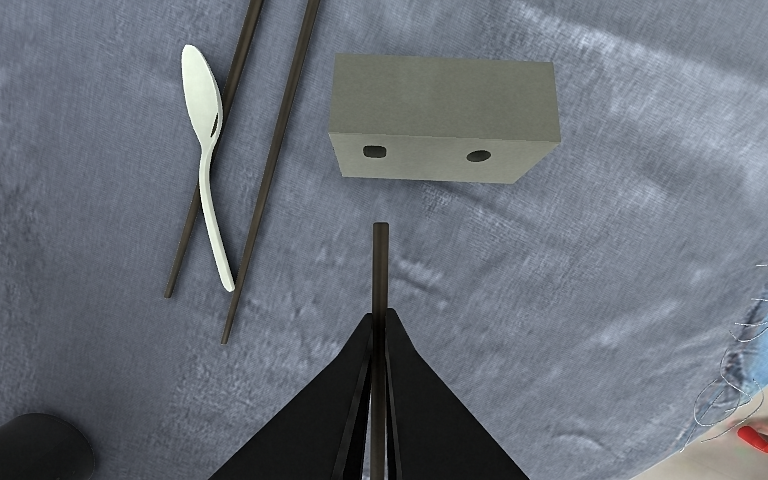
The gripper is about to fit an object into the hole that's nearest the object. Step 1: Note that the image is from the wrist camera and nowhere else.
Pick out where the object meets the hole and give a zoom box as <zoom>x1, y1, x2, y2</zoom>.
<zoom>280, 120, 470, 310</zoom>
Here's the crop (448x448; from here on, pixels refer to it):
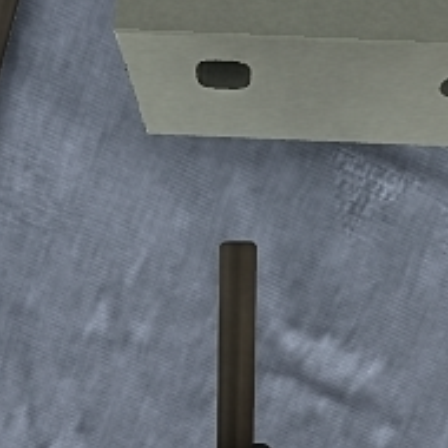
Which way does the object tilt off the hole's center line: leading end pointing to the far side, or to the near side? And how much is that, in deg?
near side, 15°
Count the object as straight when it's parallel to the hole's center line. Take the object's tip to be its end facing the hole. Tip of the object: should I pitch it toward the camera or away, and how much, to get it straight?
Away, 15°
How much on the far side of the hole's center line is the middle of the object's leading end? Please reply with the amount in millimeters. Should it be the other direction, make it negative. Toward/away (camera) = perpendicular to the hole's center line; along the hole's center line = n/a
-3.0
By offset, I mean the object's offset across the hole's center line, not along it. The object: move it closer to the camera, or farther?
Farther
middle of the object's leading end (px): [238, 241]
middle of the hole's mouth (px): [223, 75]
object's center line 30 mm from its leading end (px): [235, 420]
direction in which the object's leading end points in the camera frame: [0.02, -1.00, -0.06]
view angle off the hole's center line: 60°
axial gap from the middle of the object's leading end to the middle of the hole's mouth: 31.5 mm
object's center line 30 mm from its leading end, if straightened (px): [229, 427]
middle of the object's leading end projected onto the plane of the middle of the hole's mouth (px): [245, 67]
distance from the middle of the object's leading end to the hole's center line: 4.9 mm
